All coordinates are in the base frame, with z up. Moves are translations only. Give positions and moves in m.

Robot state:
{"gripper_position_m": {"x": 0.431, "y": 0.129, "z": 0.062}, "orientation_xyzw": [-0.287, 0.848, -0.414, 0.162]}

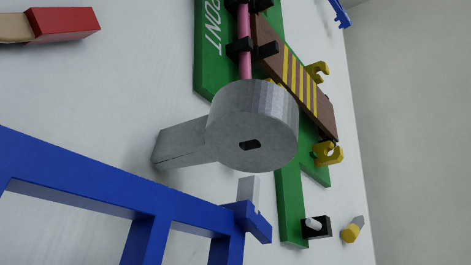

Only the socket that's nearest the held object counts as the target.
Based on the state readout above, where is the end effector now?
{"x": 0.431, "y": 0.129, "z": 0.062}

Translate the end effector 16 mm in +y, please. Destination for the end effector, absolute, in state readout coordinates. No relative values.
{"x": 0.431, "y": 0.145, "z": 0.062}
